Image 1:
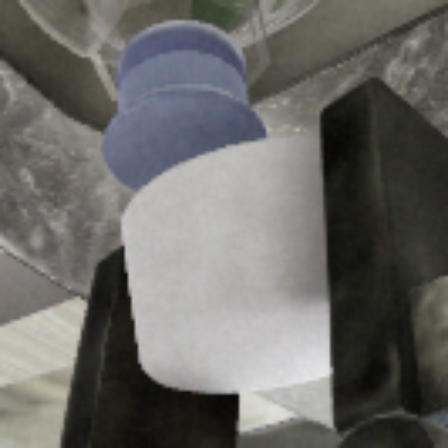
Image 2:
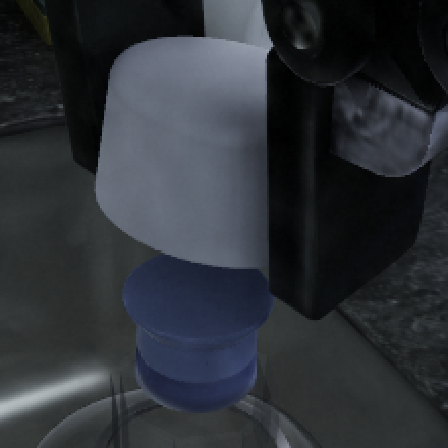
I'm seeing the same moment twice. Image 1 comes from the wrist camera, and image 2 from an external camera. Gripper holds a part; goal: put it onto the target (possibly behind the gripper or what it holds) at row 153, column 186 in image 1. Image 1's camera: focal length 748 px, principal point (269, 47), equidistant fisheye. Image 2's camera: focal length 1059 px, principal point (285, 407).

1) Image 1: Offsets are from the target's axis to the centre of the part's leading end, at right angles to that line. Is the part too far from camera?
Yes
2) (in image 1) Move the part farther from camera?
No
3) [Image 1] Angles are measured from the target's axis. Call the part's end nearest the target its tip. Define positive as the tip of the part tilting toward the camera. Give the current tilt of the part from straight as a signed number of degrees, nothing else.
8
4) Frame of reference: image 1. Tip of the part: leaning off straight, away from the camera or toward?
Toward
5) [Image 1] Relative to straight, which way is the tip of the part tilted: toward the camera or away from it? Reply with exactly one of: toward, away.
toward
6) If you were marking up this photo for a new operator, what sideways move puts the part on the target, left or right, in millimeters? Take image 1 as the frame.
Left, 7.8 mm
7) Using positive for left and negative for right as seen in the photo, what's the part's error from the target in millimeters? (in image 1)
-7.8 mm
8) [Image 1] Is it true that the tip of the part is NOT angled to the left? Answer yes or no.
no
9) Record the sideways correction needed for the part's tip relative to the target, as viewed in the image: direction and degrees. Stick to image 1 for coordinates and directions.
Right, 4°
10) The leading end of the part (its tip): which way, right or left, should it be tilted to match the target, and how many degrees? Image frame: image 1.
Right, 4°
